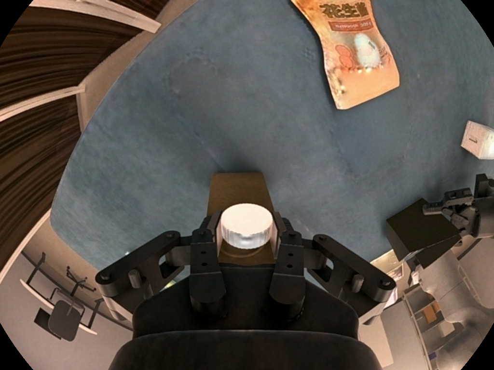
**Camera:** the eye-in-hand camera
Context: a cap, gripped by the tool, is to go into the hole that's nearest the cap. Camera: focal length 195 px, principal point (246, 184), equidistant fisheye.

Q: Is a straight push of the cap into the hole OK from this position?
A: Not yet. Swing the cap's rear end 5.1 degrees closer to the camera, pivoting on its leading end. Shift the cap 5.0 mm left and 4.9 mm farther from the camera. Then push it straight in.
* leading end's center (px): (246, 231)
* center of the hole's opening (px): (240, 236)
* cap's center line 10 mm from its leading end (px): (246, 221)
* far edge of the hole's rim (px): (240, 220)
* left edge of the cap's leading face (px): (221, 230)
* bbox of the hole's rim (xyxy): [216, 220, 263, 255]
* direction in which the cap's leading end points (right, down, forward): [-0.02, 0.89, 0.46]
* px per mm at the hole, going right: 1.2
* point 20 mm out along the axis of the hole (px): (240, 219)
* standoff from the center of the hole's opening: 11.9 mm
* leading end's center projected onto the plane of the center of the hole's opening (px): (246, 241)
